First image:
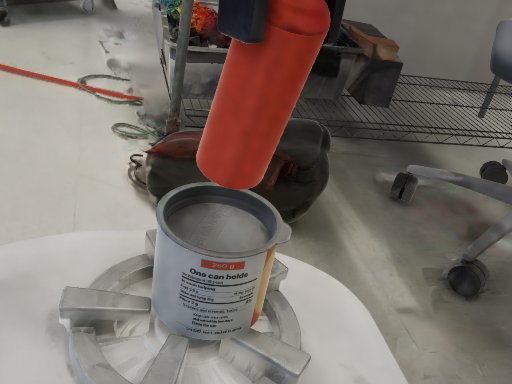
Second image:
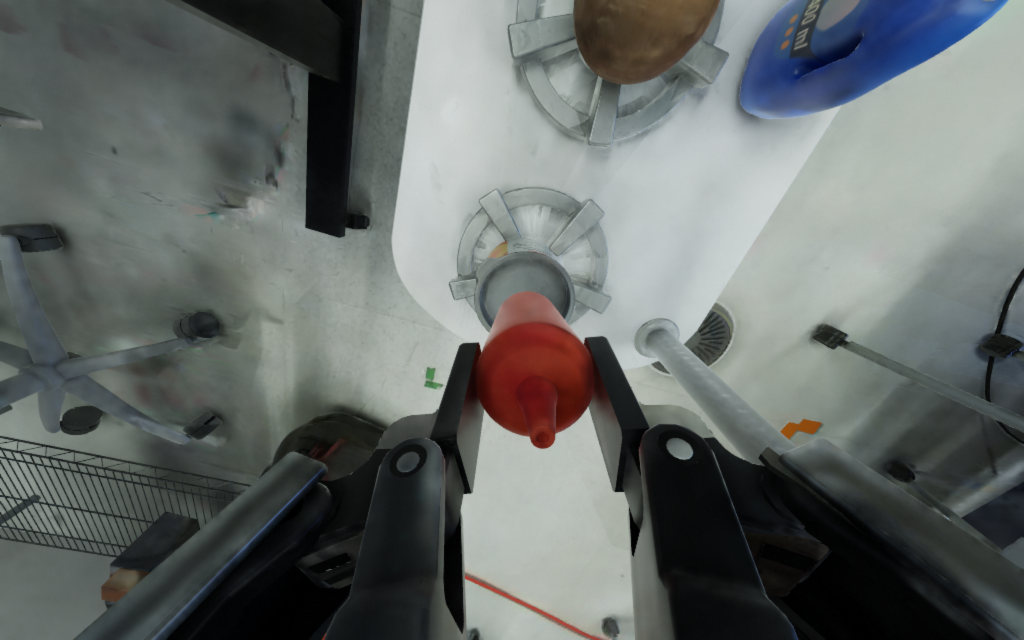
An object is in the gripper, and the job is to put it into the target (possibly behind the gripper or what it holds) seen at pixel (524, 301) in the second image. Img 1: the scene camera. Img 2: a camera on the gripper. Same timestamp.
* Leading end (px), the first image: [229, 166]
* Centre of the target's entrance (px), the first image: [220, 216]
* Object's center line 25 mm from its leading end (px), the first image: [244, 126]
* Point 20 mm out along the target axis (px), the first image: [226, 183]
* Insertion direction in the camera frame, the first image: [-0.18, 0.84, 0.51]
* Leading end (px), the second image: [527, 321]
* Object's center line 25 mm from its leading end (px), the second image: [528, 331]
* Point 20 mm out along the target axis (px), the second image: [525, 314]
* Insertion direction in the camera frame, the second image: [0.01, -0.42, 0.91]
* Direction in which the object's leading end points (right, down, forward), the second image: [0.02, -0.20, 0.98]
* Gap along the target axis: 30.3 mm
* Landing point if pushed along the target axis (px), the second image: [525, 301]
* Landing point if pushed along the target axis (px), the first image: [220, 216]
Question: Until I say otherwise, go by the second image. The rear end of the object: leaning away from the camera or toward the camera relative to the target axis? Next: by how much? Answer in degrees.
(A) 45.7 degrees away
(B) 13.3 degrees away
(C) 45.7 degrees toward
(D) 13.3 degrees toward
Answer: D
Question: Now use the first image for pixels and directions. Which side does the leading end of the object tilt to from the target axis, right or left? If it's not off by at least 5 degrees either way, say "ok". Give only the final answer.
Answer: Left
